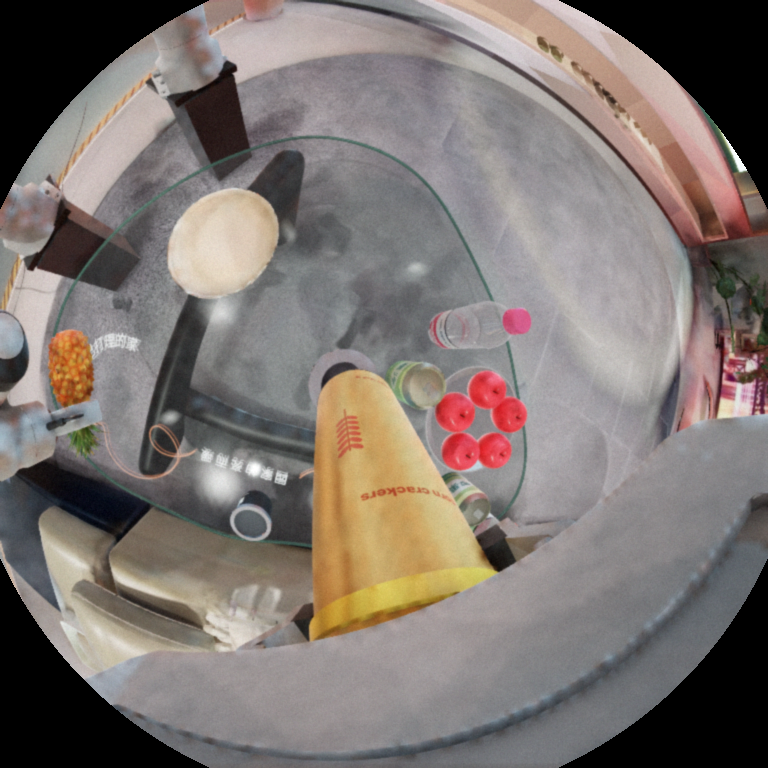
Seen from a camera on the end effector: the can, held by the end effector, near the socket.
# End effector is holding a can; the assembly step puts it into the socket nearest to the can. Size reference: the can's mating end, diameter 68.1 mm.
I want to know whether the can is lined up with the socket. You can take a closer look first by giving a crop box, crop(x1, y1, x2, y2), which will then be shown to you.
crop(190, 300, 580, 690)
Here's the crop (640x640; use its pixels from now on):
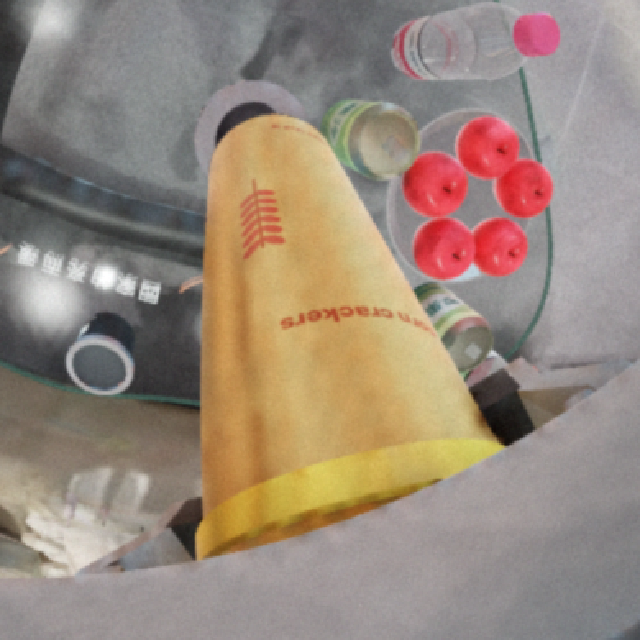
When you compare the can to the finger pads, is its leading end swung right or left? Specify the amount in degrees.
0°
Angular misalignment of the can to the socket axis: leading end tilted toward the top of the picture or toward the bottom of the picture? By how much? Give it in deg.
13° up
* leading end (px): x=272, y=173
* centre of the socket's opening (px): x=254, y=141
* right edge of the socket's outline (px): x=292, y=140
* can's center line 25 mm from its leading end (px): x=277, y=194
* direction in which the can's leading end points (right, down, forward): [-0.18, -0.34, 0.92]
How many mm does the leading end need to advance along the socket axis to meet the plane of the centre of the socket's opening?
Unclear from nearly end-on: roughly 158 to 203 mm. A side view would settle it.
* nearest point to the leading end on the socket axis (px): x=293, y=179
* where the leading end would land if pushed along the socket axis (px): x=242, y=137
